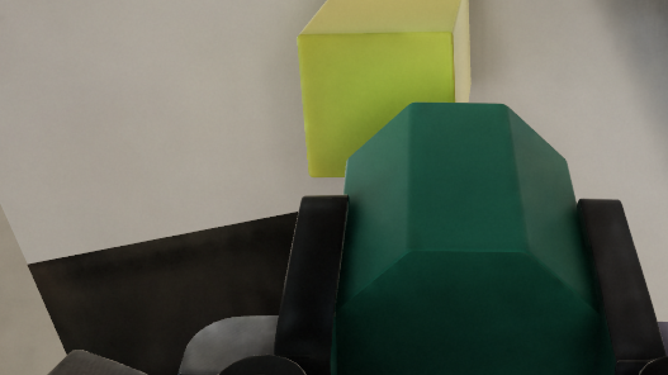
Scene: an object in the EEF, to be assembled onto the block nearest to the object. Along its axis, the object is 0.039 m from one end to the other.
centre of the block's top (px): x=378, y=108
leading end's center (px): x=457, y=196
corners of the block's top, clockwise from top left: x=294, y=34, x=453, y=31, x=458, y=178, x=306, y=179
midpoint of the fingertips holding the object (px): x=460, y=234
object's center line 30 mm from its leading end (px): x=464, y=314
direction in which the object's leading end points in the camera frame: [-0.02, -0.51, 0.86]
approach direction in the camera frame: [0.07, -0.33, 0.94]
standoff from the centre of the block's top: 22.5 mm
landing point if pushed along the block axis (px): x=463, y=150
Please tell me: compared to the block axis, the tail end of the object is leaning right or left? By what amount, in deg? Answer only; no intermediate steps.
right, 8°
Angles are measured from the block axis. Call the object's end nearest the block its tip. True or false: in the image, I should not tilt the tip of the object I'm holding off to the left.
True
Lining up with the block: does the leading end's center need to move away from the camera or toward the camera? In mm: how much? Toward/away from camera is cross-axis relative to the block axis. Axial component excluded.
toward, 3.9 mm
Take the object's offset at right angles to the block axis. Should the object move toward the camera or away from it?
toward
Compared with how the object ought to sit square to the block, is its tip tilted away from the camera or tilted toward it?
Toward it
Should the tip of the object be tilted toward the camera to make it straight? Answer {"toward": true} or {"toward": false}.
{"toward": false}
